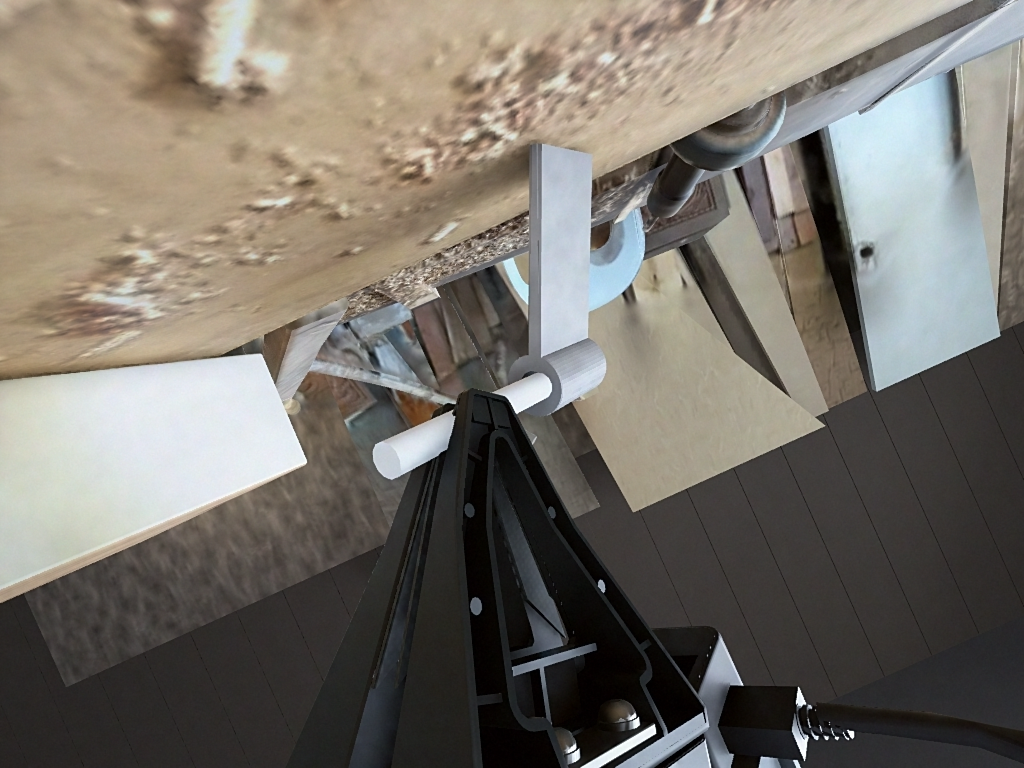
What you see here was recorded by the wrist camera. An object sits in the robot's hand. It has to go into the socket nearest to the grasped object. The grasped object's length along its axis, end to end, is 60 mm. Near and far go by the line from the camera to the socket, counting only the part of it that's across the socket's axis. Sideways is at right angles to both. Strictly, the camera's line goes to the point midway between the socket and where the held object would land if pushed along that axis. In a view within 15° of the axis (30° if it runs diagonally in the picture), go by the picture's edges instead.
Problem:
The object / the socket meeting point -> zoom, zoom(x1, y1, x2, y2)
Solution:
zoom(480, 340, 590, 450)
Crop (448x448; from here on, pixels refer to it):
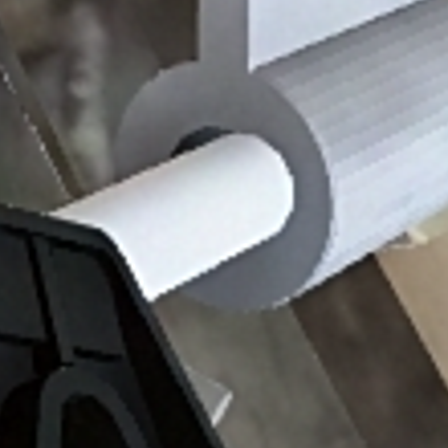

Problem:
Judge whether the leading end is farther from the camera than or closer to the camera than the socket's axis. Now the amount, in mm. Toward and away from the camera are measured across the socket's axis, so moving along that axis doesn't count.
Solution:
closer, 4.1 mm

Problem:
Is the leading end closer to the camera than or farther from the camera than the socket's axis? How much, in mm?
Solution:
closer, 4.1 mm

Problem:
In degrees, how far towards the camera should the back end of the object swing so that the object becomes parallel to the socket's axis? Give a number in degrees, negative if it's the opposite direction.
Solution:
-1

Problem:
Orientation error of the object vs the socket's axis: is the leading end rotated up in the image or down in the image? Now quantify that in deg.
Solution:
0 degrees

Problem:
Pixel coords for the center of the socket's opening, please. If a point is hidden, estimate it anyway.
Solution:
[219, 187]

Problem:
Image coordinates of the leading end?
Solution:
[244, 186]

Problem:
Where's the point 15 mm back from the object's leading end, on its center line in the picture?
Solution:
[128, 243]

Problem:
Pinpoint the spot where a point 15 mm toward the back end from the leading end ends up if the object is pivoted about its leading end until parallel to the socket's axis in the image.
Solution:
[125, 245]

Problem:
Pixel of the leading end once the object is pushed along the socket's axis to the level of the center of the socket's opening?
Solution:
[264, 176]
